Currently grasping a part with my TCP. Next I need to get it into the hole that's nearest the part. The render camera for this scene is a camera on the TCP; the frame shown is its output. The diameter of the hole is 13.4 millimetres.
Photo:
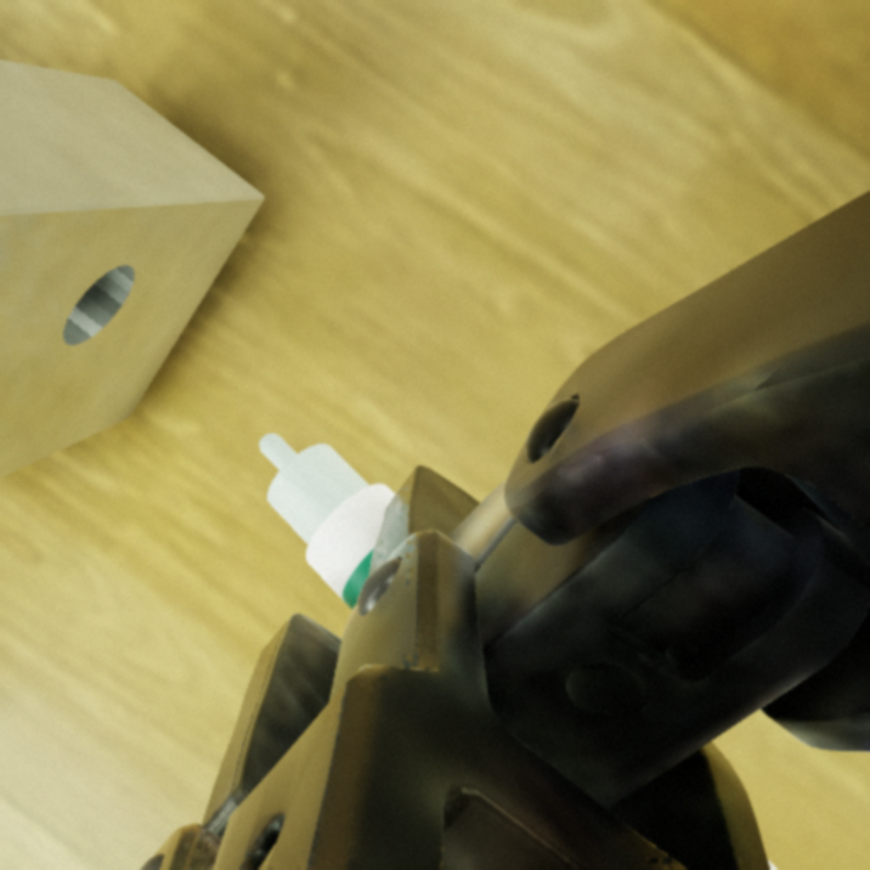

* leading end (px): [264, 437]
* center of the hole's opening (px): [99, 305]
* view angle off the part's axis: 62°
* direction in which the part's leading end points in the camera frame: [-0.68, -0.64, 0.35]
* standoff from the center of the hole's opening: 28 mm
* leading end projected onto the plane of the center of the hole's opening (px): [102, 311]
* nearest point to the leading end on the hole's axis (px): [264, 433]

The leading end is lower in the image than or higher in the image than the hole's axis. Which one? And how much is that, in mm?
0 mm

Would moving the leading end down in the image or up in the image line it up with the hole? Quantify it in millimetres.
0 mm

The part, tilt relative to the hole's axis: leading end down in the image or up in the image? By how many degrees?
up, 7°

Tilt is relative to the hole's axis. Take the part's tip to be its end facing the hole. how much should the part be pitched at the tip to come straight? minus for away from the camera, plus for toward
+20°

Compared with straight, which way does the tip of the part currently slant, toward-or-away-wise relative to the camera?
Away from the camera

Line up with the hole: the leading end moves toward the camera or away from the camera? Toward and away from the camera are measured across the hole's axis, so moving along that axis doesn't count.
toward

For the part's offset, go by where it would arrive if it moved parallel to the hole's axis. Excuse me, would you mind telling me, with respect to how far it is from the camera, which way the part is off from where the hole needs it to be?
Too far from the camera
